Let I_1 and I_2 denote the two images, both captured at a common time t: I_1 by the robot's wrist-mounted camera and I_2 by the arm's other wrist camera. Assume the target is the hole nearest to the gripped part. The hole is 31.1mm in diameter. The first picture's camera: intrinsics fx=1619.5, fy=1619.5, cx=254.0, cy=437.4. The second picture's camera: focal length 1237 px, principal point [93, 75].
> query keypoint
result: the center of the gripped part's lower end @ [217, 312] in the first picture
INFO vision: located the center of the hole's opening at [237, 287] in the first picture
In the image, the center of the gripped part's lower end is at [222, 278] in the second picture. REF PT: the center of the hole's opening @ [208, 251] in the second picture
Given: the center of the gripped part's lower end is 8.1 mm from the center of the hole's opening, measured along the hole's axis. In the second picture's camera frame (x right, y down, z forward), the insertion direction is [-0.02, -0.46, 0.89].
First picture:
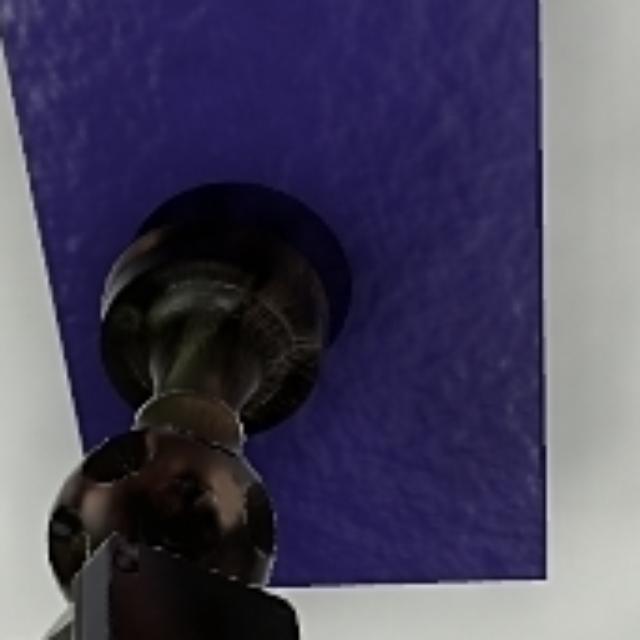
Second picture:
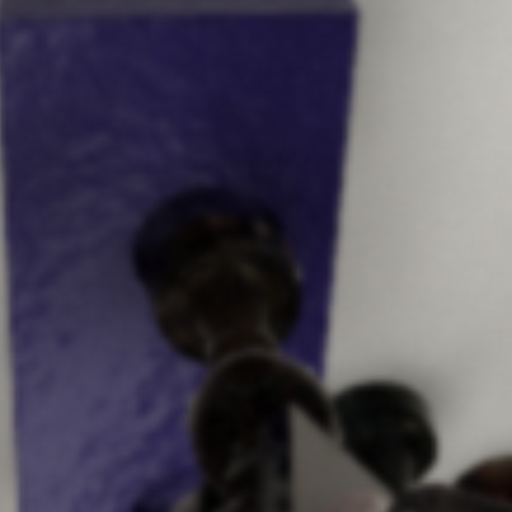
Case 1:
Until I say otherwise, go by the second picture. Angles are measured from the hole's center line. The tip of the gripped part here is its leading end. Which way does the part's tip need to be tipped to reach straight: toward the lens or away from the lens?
Toward the lens, by 5°.
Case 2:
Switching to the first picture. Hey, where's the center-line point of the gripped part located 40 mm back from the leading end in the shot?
[177, 511]
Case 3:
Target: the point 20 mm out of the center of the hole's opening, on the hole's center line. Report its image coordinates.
[221, 361]
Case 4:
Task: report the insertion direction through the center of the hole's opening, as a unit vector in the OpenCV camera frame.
[0.09, -0.55, 0.83]
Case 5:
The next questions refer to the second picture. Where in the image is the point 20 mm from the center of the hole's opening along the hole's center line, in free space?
[219, 313]
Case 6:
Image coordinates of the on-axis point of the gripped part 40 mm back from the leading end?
[252, 403]
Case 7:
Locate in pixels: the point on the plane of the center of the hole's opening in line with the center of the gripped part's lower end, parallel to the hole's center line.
[217, 254]
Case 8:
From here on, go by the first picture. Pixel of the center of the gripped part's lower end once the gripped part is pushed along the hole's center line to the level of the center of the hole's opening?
[223, 283]
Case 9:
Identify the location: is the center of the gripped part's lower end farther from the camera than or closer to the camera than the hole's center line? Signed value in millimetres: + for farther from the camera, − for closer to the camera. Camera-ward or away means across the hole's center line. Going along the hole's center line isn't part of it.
0
